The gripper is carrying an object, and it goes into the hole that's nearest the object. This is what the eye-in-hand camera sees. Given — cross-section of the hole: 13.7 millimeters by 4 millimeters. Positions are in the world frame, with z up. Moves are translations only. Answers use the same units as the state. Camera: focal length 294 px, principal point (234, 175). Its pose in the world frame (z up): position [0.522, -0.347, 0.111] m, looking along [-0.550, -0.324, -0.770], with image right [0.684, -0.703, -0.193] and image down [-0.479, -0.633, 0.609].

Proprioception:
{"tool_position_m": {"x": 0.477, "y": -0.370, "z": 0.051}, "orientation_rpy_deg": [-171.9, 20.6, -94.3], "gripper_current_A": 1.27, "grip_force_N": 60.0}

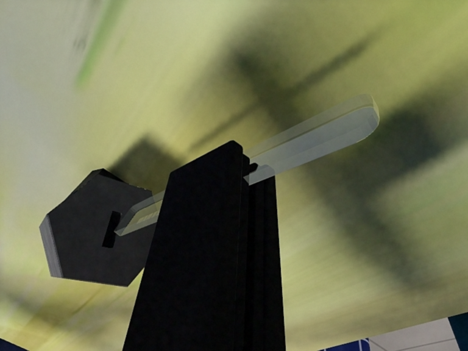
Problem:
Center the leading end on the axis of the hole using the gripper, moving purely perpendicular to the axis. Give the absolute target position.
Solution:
{"x": 0.476, "y": -0.369, "z": 0.054}
